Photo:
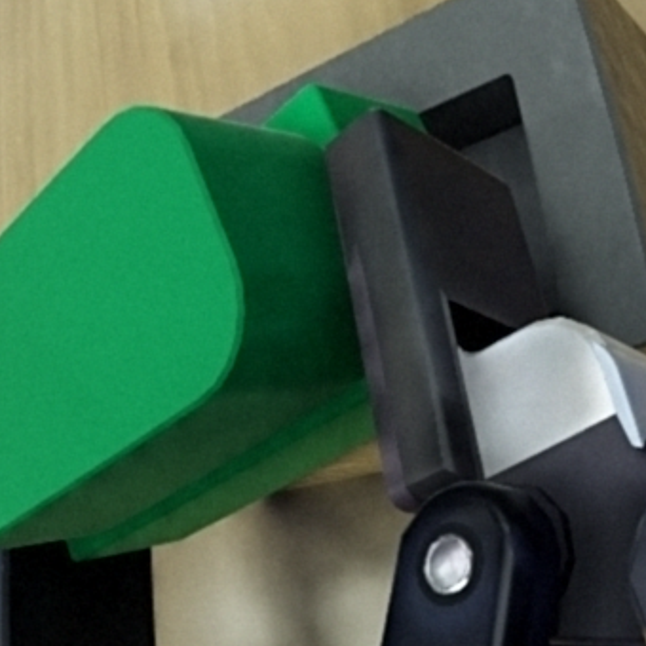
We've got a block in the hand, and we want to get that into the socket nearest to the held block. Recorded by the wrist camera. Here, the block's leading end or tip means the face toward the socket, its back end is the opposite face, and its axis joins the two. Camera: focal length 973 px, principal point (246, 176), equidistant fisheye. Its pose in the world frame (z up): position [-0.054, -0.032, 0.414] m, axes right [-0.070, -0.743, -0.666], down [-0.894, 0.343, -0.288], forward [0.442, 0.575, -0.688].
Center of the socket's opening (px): (330, 262)
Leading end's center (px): (284, 349)
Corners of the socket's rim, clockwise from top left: (165, 227), (511, 71), (562, 308), (174, 421)
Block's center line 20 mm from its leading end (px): (168, 355)
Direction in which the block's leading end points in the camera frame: [0.68, 0.09, 0.72]
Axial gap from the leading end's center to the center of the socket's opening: 9.9 mm
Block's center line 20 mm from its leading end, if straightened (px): (171, 321)
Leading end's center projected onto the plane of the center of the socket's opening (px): (331, 361)
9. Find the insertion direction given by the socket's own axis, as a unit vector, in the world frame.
[0.00, 0.00, -1.00]
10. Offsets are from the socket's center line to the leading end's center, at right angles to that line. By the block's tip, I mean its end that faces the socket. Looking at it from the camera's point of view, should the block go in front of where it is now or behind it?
behind
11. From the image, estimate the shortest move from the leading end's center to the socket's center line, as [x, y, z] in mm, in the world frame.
[13.9, -1.7, 0.0]
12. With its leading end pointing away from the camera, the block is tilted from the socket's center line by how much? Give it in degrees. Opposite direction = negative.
2
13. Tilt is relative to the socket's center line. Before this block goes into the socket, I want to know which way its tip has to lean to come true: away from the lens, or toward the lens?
Toward the lens
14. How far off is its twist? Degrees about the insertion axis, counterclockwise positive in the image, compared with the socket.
+13
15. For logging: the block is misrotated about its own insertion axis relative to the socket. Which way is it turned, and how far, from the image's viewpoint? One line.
counterclockwise 13 degrees
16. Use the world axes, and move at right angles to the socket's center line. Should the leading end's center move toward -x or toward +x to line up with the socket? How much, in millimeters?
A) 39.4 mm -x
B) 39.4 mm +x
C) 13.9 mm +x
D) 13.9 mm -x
C
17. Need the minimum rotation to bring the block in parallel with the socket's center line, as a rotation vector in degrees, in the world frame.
[3, 11, 0]
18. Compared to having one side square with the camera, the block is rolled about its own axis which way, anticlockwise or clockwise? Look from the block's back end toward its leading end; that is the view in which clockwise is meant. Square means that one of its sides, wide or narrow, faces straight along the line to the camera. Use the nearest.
Anticlockwise
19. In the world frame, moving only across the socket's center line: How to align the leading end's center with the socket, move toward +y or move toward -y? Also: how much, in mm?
-y, 1.7 mm
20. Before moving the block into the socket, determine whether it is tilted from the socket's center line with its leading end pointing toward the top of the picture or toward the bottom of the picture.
Up
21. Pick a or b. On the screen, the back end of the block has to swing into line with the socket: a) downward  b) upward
b
